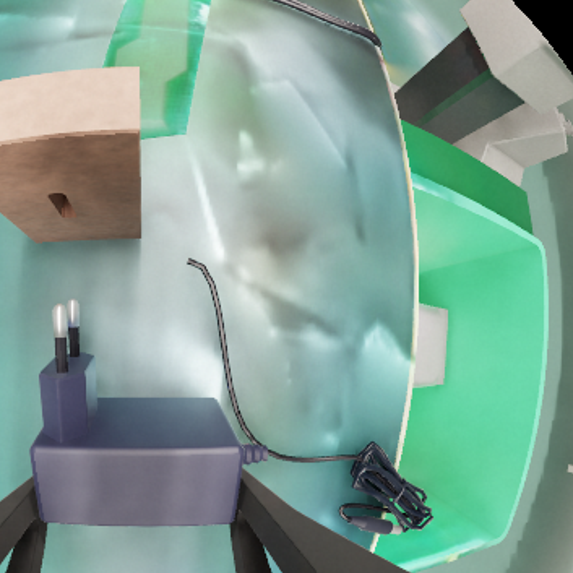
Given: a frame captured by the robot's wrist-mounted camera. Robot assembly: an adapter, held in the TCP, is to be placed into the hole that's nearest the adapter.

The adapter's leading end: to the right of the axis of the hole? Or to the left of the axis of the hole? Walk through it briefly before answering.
Leading end at (66, 301), hole at (63, 206)
Gap along the axis ≈ 31.4 mm
Pushed straight in, it lands at (68, 201)
Its miss has a component of 4.8 px to the right
Scale that way ≈ 3.16 px/mm
Offset = 4.8 / 3.16 = 1.5 mm
Answer: right

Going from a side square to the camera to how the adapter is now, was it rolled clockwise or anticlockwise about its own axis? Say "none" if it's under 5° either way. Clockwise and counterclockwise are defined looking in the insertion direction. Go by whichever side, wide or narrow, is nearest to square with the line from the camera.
anticlockwise

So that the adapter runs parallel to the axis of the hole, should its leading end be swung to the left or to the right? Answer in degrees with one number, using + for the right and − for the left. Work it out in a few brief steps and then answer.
Leading end at (66, 301)
50 mm back along its center line: (75, 452)
If it were straight, that would be at (71, 463)
The difference has a component of 4.8 px to the right
At about 3.06 px/mm, that's 4.8 / 3.06 = 1.6 mm
Its tail end leans asin(1.6 / 50) = 2° that way, so its leading end points to the left
Answer: 2

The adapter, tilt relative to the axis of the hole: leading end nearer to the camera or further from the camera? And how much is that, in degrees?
10° nearer

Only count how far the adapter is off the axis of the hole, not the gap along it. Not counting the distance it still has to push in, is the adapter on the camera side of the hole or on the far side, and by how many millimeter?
On the camera side, 4.6 mm.

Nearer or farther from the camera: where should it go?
farther

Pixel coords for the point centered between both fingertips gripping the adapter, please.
(137, 486)

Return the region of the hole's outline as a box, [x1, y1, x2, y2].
[48, 193, 76, 218]

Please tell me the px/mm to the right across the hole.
3.1
